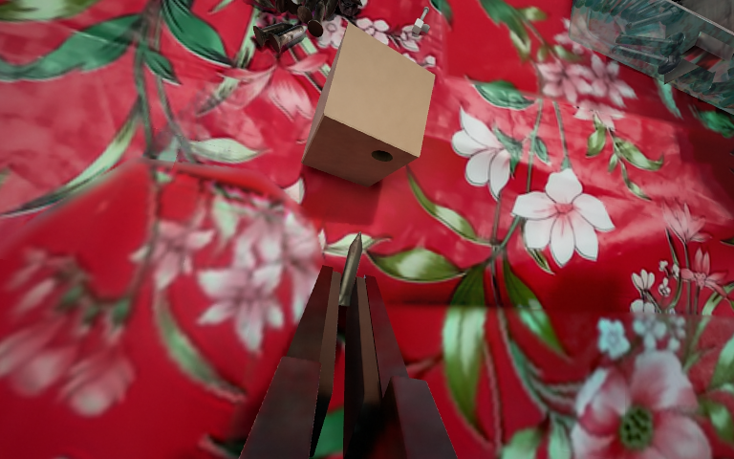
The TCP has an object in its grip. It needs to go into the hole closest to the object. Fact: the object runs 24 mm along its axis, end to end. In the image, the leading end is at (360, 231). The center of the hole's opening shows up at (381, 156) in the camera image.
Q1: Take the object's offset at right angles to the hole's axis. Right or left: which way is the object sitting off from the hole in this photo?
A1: left

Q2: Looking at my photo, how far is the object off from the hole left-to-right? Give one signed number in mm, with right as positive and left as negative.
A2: -2 mm

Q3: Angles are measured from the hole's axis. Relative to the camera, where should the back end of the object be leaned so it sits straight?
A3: Toward the camera

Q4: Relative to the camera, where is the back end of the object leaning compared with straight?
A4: Away from the camera

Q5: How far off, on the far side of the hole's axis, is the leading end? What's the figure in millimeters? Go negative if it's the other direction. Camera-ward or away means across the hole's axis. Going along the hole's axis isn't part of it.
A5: 0
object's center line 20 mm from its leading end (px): (345, 289)
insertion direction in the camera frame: [0.21, -0.96, 0.17]
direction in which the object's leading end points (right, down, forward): [0.25, -0.97, -0.05]
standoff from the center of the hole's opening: 28 mm
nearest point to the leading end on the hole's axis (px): (365, 232)
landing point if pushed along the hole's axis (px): (377, 155)
